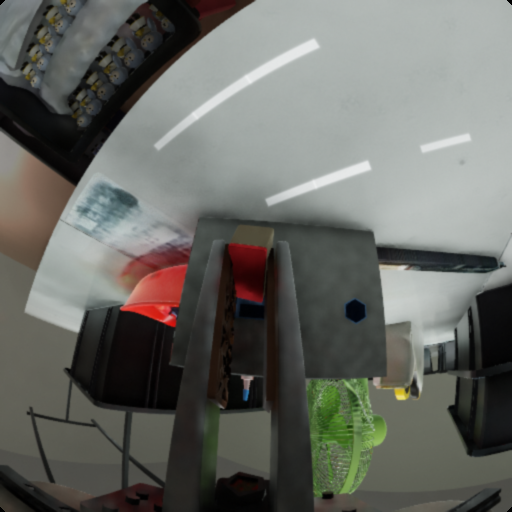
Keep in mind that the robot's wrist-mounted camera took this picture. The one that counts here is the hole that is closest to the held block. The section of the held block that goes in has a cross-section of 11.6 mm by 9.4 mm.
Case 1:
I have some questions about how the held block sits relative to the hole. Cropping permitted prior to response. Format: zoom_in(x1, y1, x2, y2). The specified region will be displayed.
zoom_in(200, 200, 330, 330)
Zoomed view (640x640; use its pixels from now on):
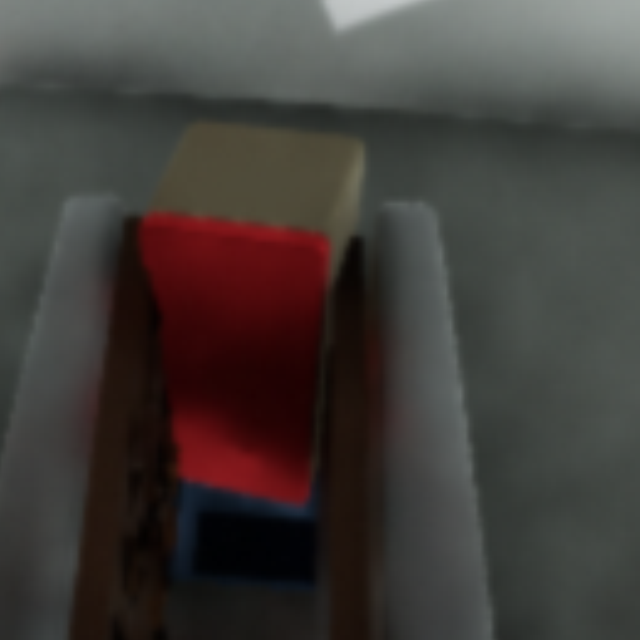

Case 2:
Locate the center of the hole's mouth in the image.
[256, 516]

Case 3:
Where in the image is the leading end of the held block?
[256, 447]

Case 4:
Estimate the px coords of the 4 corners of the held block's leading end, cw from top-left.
[211, 385], [335, 417], [304, 513], [174, 478]

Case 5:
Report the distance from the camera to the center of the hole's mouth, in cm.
10.9 cm

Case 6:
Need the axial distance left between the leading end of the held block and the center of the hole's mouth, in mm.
9 mm

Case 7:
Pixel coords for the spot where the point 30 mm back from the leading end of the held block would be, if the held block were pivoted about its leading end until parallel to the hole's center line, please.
[251, 283]

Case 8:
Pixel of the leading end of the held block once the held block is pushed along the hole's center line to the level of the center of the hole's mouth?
[257, 481]

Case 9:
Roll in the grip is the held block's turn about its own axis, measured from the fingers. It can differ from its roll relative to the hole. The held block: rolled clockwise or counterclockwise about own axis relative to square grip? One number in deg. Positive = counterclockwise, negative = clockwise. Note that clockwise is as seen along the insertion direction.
-15.2

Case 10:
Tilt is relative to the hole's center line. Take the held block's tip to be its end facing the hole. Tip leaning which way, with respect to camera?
Toward the camera.

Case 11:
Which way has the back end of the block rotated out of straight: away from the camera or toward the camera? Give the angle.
Away from the camera, 9.9°

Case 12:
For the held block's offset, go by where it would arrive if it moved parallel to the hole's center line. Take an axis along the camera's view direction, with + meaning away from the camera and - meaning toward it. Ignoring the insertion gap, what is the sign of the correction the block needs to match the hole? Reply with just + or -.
-

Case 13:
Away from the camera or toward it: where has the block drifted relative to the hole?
Away from it

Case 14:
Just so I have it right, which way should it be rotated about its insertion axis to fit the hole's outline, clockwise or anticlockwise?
Anticlockwise

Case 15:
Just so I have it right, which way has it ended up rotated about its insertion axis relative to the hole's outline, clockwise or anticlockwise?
Clockwise
